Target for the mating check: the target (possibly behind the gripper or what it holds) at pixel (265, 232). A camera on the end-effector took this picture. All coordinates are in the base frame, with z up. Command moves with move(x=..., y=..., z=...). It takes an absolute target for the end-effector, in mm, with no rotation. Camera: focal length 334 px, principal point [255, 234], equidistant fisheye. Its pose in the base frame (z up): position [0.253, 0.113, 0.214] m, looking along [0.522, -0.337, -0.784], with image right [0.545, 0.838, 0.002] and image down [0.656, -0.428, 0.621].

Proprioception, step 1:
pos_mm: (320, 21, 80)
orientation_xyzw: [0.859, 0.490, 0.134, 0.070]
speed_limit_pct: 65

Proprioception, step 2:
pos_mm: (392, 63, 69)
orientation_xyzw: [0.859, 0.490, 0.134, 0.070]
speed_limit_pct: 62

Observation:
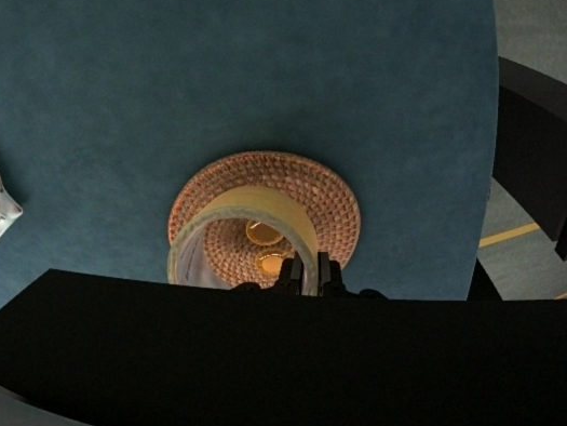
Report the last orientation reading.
[0.859, 0.490, 0.134, 0.070]
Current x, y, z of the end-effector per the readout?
(392, 63, 69)
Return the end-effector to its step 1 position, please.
move(x=320, y=21, z=80)
